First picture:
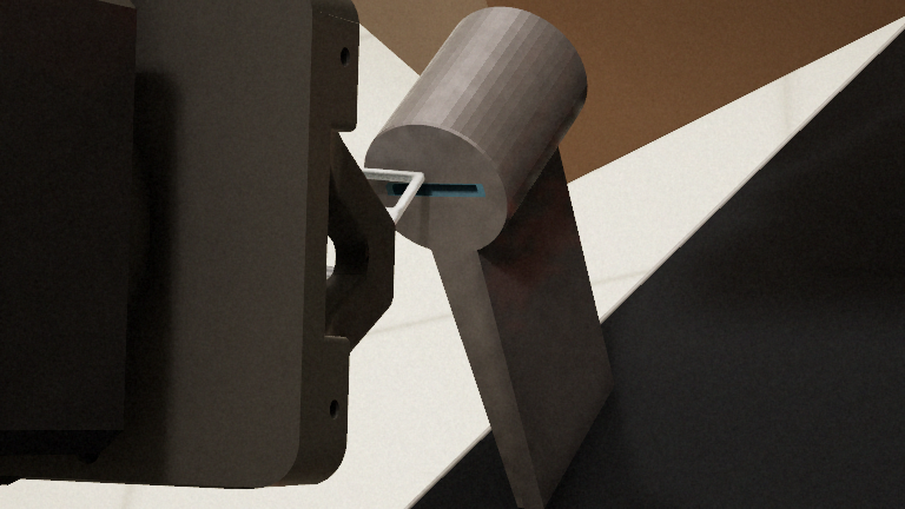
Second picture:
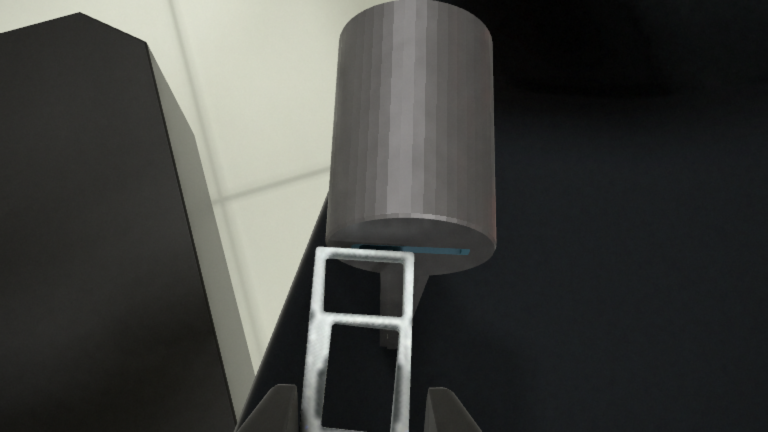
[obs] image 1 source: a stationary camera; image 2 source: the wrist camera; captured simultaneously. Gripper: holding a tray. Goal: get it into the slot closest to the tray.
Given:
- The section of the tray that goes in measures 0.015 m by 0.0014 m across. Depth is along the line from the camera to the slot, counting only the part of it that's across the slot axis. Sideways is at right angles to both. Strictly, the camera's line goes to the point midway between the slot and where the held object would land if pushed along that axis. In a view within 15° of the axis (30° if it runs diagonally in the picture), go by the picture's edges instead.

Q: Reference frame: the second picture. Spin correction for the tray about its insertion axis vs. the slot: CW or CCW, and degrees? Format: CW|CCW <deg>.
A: CCW 5
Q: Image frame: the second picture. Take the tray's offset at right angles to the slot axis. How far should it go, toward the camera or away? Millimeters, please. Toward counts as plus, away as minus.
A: -5.2 mm
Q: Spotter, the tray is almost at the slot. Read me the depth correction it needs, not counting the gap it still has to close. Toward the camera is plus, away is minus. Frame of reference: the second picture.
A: -5.2 mm
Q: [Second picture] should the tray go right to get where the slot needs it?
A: yes
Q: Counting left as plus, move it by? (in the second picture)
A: -6.9 mm
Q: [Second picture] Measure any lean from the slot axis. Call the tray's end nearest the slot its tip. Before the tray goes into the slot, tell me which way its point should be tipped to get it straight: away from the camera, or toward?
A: Away
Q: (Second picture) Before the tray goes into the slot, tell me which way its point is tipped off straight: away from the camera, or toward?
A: Toward
